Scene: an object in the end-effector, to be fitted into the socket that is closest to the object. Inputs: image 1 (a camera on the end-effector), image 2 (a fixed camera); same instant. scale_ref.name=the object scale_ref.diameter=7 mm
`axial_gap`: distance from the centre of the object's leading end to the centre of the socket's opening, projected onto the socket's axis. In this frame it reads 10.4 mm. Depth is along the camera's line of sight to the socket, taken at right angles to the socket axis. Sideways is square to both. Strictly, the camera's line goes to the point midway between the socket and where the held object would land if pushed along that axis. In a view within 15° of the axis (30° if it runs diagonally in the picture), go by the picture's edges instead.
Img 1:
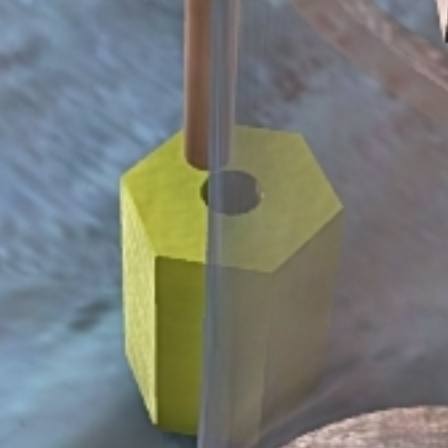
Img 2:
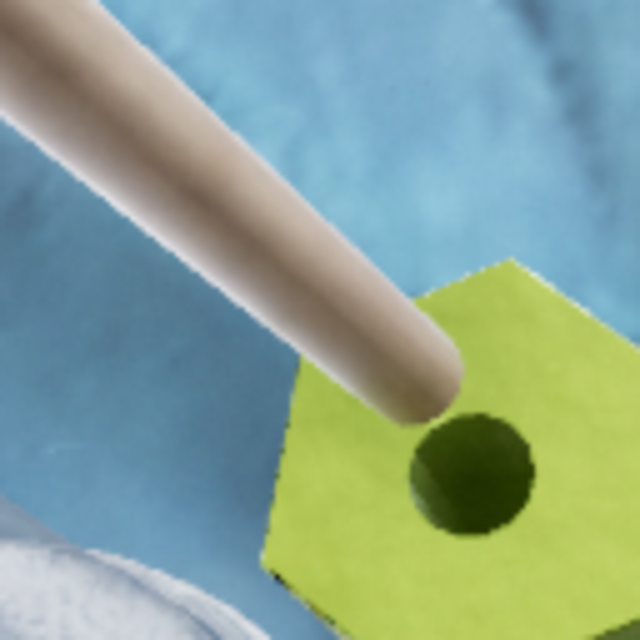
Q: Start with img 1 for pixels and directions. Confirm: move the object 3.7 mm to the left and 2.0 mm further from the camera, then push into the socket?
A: Not yet. That move goes the wrong way. Tilt the object's rear end 10° further from the camera, pivoting on its bottom. Move the object 3.7 mm to the right and 2.0 mm further from the camera. Then push it straight in.
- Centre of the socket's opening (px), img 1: [231, 192]
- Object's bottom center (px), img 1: [207, 153]
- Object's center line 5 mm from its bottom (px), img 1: [208, 134]
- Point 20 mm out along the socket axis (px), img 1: [236, 98]
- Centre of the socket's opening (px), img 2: [471, 475]
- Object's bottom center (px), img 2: [418, 380]
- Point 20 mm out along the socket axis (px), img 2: [419, 385]
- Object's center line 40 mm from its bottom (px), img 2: [132, 131]
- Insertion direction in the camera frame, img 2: [0.23, 0.21, 0.95]
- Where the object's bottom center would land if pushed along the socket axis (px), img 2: [445, 426]
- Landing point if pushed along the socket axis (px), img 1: [206, 201]
